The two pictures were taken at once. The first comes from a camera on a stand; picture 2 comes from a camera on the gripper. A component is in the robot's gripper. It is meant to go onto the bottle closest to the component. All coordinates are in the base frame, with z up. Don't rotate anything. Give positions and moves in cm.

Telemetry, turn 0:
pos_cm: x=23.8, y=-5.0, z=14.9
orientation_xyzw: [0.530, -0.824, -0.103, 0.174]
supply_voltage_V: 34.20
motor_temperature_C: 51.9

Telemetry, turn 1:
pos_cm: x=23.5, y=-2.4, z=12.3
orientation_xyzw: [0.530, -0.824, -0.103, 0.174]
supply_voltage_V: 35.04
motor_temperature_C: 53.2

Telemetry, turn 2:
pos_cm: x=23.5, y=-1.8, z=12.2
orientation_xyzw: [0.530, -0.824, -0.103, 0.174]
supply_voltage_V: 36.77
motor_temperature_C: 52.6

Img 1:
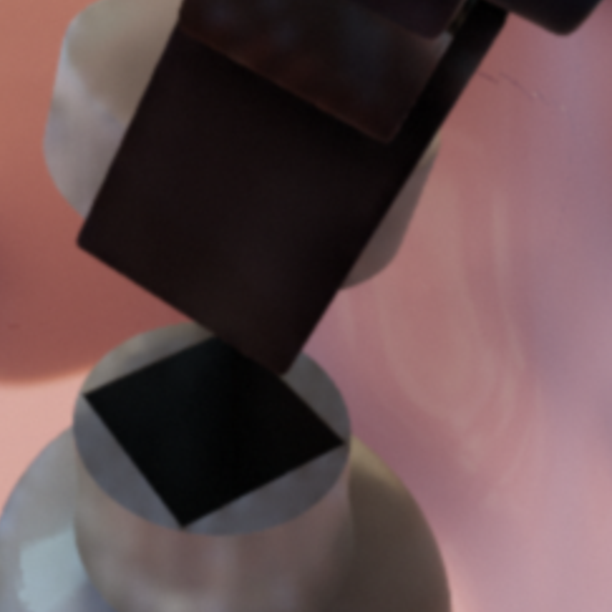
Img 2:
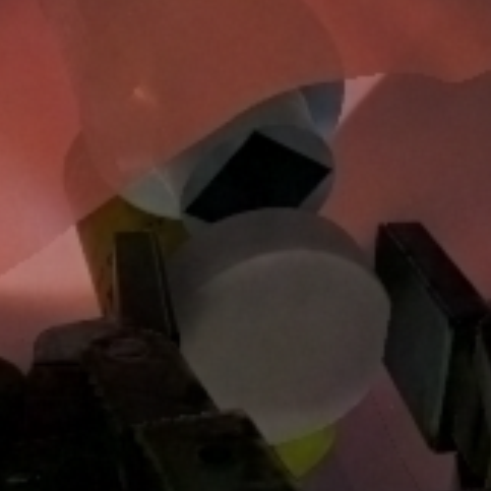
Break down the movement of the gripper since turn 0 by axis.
x=-0.3, y=3.2, z=-2.7
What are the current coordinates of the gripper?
x=23.5, y=-1.8, z=12.2
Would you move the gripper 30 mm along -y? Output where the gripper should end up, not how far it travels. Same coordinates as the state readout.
x=23.5, y=-4.8, z=12.2
